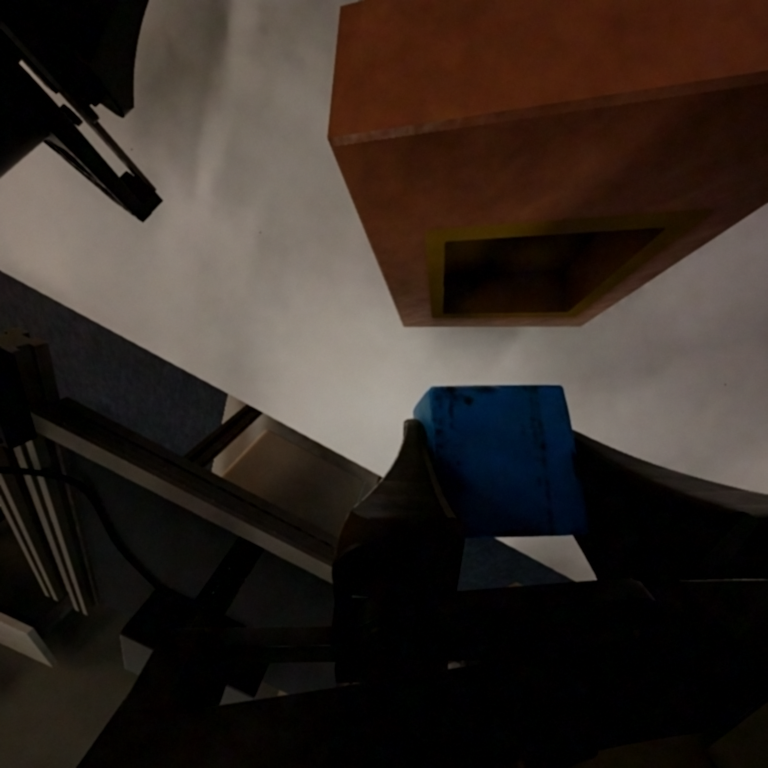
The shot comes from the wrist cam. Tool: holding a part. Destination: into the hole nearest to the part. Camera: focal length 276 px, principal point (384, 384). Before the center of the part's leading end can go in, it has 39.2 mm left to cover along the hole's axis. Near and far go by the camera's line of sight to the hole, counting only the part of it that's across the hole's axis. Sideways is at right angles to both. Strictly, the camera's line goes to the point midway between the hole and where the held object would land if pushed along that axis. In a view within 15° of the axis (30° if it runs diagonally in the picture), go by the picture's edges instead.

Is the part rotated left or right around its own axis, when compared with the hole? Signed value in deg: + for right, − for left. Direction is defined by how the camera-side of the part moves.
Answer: 12

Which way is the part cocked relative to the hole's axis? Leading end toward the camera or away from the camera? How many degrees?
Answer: 6° away

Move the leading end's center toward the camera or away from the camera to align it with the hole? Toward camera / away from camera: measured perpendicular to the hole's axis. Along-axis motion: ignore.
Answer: toward

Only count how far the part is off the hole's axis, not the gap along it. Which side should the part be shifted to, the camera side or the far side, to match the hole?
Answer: The camera side, 25.9 mm.

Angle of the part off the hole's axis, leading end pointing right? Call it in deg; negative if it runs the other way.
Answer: -7

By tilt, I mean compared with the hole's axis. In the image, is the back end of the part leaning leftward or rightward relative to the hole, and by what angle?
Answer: Rightward, 7°

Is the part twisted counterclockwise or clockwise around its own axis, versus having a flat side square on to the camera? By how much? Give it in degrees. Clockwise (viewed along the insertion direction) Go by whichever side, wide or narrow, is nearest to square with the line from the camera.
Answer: 20° clockwise

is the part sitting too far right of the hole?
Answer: no
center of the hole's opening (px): (519, 284)
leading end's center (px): (474, 398)
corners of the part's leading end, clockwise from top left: (429, 385), (565, 383), (503, 407), (412, 408)
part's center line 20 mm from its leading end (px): (478, 444)
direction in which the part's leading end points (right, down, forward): [-0.02, -0.97, 0.25]
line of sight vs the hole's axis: 64°
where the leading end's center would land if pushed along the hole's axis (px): (476, 314)
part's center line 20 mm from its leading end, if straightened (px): (472, 443)
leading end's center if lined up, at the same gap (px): (518, 393)
